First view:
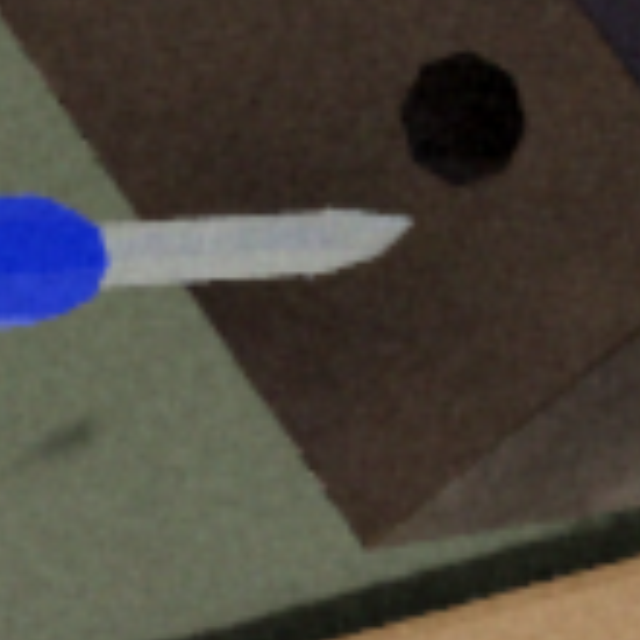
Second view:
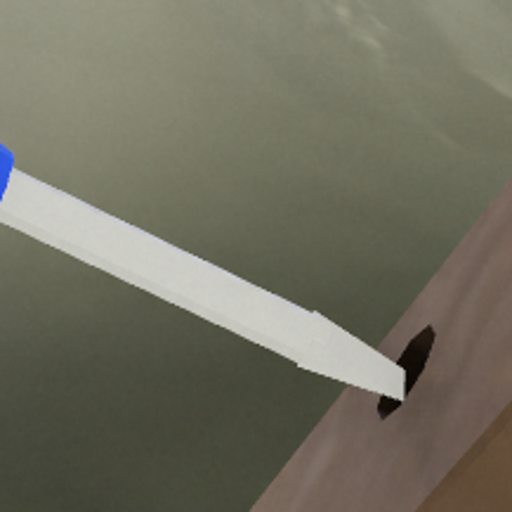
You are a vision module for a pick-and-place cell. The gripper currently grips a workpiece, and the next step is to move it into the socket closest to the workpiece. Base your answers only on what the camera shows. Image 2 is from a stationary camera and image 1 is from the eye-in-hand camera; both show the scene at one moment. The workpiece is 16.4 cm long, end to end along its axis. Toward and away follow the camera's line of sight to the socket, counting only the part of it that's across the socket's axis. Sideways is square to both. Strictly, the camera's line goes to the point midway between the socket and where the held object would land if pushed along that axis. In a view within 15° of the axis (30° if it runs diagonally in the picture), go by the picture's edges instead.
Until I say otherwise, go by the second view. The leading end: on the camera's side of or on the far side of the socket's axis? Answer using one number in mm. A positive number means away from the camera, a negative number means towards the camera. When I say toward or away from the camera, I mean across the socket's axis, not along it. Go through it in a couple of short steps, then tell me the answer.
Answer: The second view: leading end at x=404, y=385, socket at x=405, y=372
The first view: leading end at x=397, y=237, socket at x=462, y=118
Let g be the gap along the axis, d the offset away from the second view's camera, and s the offset downward in the second view
s ≈ 0.7 mm
In the second view it looks -0.3 mm out along the axis: 0.96 g + 0.27 d = -0.3
In the first view it looks 5.9 mm across the axis (down is positive): -0.94 d - 0.35 s = 5.9
Solving: g = 1.5 mm, d = -6.5 mm
Answer: -6.5
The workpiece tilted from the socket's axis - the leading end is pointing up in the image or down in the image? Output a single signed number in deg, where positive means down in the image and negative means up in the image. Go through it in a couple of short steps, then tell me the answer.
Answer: Leading end at x=404, y=385
20 mm back along its center line: x=111, y=245
If it were straight, that would be at x=124, y=209
The difference has a component of 37.3 px down in the image
At about 17.83 px/mm, that's 37.3 / 17.83 = 2.1 mm
Its back end leans asin(2.1 / 20) = 6° that way, so its leading end points up in the image
Answer: -6
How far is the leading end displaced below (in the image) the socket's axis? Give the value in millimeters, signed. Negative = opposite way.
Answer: +0.7
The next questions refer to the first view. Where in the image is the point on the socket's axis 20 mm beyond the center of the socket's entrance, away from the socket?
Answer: x=272, y=120
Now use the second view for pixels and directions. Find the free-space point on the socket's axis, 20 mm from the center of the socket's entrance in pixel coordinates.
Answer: x=139, y=203
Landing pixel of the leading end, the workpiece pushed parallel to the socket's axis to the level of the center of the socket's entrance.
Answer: x=423, y=397
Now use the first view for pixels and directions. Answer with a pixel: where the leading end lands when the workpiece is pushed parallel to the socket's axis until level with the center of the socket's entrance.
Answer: x=410, y=236
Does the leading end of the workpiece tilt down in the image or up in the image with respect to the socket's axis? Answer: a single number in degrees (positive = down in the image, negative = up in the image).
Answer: 0
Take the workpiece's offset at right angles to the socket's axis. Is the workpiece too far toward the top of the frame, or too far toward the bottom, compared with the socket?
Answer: Too far toward the bottom
